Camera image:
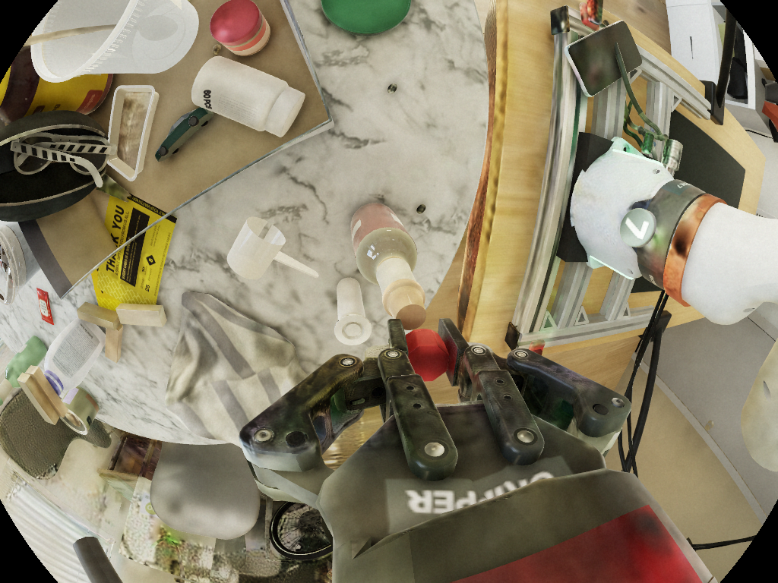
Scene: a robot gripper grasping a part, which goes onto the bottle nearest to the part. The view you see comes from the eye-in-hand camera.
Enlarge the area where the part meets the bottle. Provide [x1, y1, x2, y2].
[370, 270, 490, 390]
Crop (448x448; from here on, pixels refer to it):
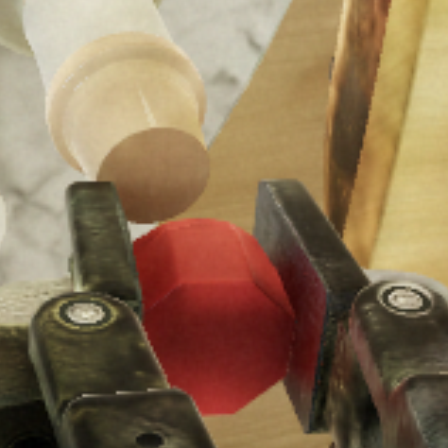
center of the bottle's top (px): (153, 177)
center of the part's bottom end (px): (190, 287)
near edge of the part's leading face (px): (165, 222)
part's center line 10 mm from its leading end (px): (202, 330)
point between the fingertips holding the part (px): (178, 238)
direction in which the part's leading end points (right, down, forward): [-0.08, -0.43, 0.90]
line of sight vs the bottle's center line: 37 degrees
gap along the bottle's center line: 16.5 mm
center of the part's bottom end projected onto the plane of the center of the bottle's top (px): (163, 219)

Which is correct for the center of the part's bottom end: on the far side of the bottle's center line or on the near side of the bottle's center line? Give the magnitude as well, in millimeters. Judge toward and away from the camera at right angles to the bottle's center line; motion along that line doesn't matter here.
8.3 mm to the far side

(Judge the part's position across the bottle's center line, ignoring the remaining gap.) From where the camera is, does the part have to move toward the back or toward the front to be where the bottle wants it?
front

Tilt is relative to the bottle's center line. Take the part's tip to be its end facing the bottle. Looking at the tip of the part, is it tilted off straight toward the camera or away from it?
Away

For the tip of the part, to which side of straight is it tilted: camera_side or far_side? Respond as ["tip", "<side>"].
["tip", "far_side"]

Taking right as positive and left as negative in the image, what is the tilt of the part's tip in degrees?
3°

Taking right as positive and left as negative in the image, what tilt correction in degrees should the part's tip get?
-3°
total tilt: 7 degrees
